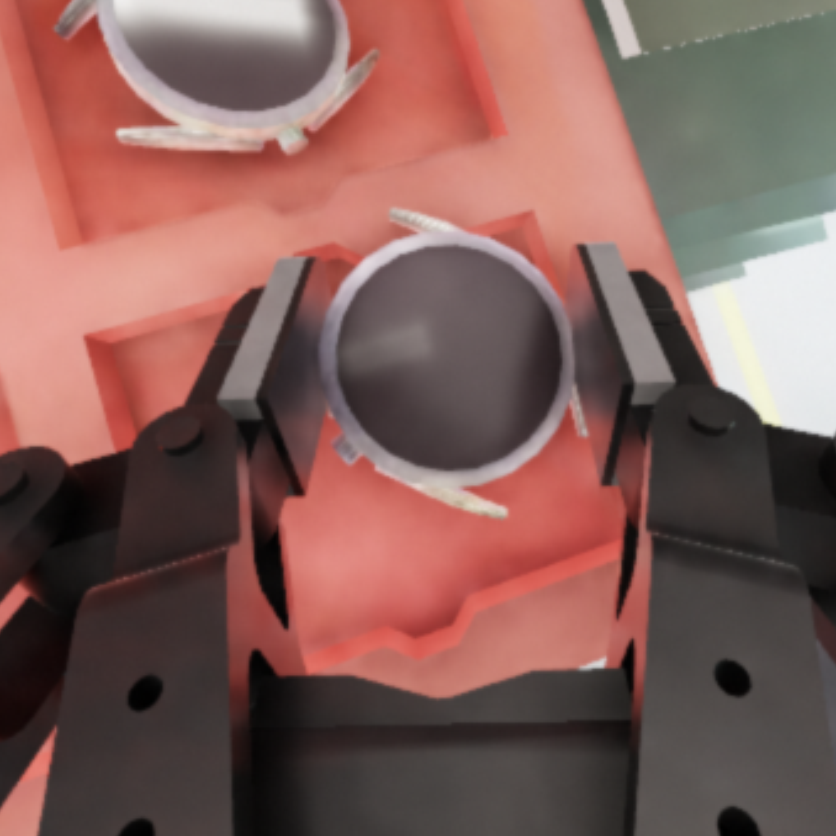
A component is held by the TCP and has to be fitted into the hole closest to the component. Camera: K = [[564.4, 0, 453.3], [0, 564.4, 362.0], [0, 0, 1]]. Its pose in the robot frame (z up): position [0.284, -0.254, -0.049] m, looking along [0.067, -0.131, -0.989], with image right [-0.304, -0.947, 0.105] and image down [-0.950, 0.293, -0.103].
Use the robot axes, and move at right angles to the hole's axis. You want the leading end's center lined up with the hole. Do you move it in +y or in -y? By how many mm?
+y, 17.7 mm
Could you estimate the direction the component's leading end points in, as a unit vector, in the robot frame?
[0.00, 0.04, -1.00]
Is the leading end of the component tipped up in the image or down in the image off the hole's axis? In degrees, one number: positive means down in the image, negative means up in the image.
1
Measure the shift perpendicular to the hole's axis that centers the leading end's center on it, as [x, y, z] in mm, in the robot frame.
[-11.1, 17.7, 0.0]
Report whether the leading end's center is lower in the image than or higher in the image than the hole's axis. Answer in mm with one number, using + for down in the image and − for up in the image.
-16.0
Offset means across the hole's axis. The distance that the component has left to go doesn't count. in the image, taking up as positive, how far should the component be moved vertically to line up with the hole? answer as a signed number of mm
-16.0 mm
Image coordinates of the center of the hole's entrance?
[374, 445]
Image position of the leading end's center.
[444, 362]
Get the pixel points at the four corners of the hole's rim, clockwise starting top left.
[75, 313], [528, 189], [655, 569], [193, 744]
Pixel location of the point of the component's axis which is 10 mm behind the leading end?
[451, 355]
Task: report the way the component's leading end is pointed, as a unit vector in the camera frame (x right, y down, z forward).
[-0.14, 0.12, 0.98]
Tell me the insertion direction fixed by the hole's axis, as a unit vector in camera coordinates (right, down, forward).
[-0.11, 0.10, 0.99]
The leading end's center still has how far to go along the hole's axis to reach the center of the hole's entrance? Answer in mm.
Hard to tell from nearly end-on: about 0 to 12 mm. A look from the side would help.
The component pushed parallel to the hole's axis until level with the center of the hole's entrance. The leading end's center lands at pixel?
[443, 363]
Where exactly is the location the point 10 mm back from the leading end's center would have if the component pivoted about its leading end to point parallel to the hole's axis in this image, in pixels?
[449, 356]
